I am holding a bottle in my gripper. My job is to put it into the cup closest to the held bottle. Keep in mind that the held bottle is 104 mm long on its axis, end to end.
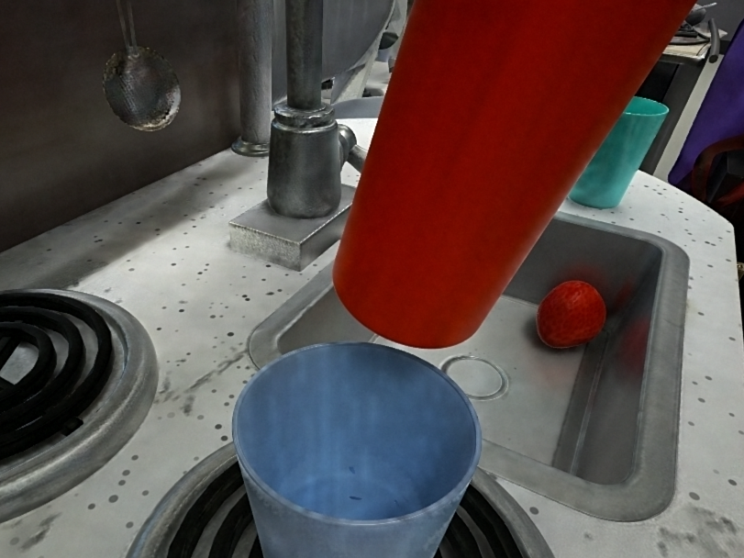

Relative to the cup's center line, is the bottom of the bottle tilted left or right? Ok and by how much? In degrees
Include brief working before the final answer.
Bottom at (406, 292)
50 mm back along its center line: (526, 38)
If it were straight, that would be at (449, 15)
The difference has a component of 75.9 px right
At about 6.98 px/mm, that's 75.9 / 6.98 = 10.9 mm
Its tail end leans asin(10.9 / 50) = 13° that way, so its bottom points left
Answer: Left, 13°
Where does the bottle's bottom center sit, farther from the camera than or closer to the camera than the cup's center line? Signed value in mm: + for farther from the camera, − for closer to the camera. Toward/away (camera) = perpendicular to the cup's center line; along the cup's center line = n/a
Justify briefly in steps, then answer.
Bottom at (406, 292), cup at (355, 416)
Gap along the axis ≈ 14.2 mm
Pushed straight in, it lands at (398, 344)
Its miss has a component of 76.8 px farther from the camera
Scale that way ≈ 3.15 px/mm
Offset = 76.8 / 3.15 = 24.4 mm
Answer: +24.4
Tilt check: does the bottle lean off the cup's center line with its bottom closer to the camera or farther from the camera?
Farther
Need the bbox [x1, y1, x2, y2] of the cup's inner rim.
[239, 343, 474, 520]
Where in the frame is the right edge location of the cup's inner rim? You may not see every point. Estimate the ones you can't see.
(475, 434)
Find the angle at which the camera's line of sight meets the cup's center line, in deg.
43°
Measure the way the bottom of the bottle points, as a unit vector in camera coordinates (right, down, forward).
[-0.22, 0.64, 0.74]
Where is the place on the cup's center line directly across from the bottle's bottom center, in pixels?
(361, 362)
